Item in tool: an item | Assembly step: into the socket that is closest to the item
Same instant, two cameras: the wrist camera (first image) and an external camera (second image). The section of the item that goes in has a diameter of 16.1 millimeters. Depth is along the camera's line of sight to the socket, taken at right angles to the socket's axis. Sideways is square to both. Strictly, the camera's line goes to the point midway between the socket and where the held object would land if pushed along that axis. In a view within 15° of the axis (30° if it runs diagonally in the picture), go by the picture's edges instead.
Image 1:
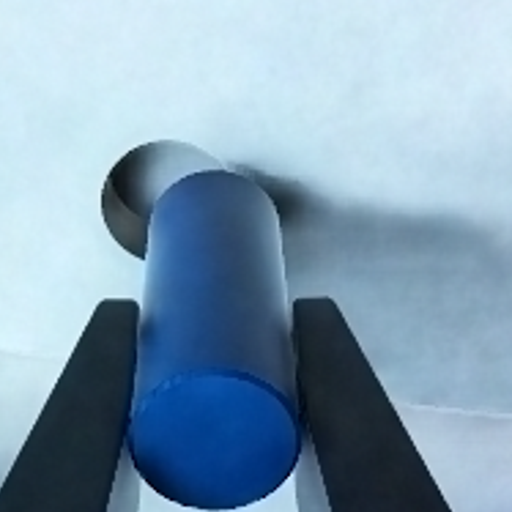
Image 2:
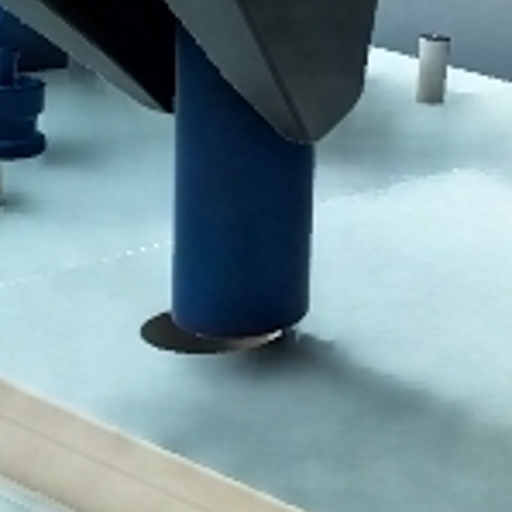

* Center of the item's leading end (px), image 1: [214, 228]
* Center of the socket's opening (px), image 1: [168, 203]
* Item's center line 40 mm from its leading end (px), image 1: [216, 393]
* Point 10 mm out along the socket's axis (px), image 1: [166, 233]
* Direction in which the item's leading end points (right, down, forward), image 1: [0.02, -0.22, 0.98]
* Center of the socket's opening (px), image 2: [214, 326]
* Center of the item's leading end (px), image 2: [241, 314]
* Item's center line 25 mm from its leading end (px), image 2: [247, 133]
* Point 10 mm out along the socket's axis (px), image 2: [218, 256]
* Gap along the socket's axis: 3.7 mm
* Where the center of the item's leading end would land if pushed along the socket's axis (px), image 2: [240, 340]
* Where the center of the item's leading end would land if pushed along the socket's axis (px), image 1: [213, 217]
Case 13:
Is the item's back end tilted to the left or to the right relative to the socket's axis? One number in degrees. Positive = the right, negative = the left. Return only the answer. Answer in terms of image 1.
0
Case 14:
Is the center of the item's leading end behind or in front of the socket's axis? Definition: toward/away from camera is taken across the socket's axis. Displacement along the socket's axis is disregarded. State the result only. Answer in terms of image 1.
Behind
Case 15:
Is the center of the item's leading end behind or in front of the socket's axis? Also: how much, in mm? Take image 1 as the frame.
Behind, 1.8 mm
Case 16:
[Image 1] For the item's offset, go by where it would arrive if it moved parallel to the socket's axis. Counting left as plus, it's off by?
-5.8 mm
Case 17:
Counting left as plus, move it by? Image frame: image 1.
5.8 mm
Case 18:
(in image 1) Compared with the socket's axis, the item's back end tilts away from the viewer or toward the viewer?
Away
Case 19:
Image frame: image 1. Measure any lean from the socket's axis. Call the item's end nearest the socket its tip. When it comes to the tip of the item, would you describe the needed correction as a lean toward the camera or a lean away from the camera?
Away
